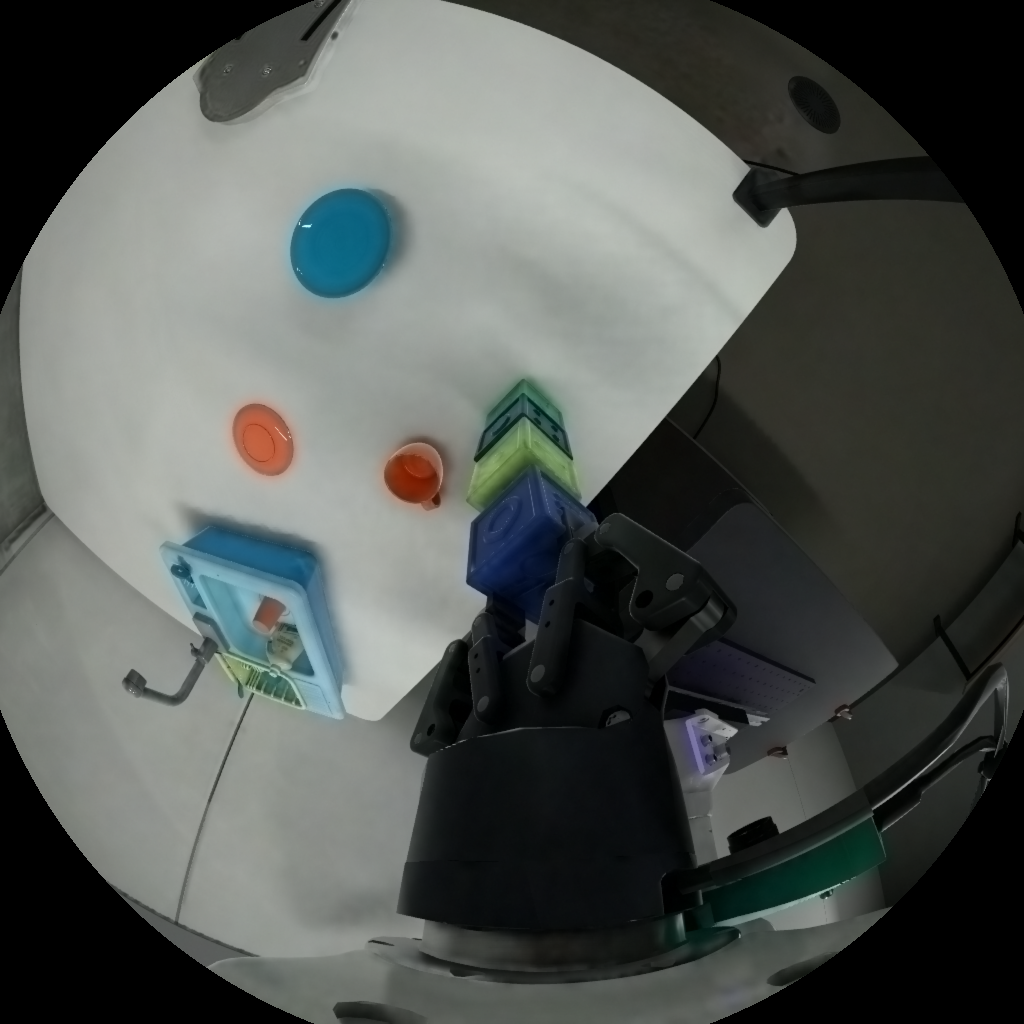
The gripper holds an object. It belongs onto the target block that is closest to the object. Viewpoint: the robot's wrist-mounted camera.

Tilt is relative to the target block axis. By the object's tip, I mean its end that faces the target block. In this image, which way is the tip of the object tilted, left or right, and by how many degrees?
Left, 4.6 degrees

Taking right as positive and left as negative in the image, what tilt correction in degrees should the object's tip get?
4.6°
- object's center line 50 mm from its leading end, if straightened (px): (534, 576)
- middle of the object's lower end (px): (533, 518)

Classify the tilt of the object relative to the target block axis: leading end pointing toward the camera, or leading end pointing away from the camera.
away

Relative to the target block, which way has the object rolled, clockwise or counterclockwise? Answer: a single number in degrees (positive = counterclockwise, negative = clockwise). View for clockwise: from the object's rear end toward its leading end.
0.1
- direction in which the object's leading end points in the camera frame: [-0.04, -0.53, 0.84]
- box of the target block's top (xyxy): [464, 446, 583, 547]

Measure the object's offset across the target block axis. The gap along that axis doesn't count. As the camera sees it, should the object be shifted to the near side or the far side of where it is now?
the near side
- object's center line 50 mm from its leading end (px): (542, 574)
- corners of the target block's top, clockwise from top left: (464, 502), (523, 446), (583, 500), (524, 547)
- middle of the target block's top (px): (524, 501)

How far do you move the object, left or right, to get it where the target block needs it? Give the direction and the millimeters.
5.6 mm left

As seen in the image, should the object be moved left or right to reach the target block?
Left
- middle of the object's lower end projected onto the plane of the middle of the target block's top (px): (532, 503)
